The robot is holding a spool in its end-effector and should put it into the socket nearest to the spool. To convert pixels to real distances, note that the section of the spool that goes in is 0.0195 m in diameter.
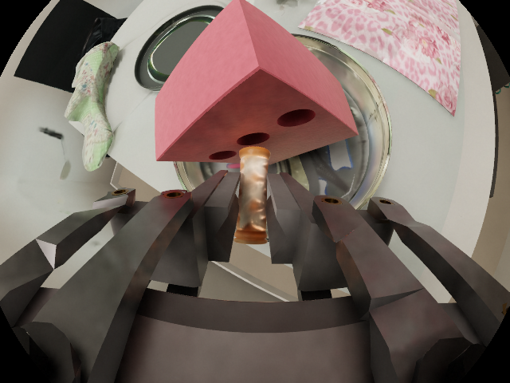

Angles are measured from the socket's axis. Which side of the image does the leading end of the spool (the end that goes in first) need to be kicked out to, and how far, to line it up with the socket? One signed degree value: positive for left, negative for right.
12°
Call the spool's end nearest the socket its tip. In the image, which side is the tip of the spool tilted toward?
Right
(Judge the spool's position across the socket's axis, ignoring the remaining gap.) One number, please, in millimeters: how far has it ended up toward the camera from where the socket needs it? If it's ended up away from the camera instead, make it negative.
-6.5 mm
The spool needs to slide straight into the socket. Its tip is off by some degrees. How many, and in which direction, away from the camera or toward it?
5 degrees, away from the camera.
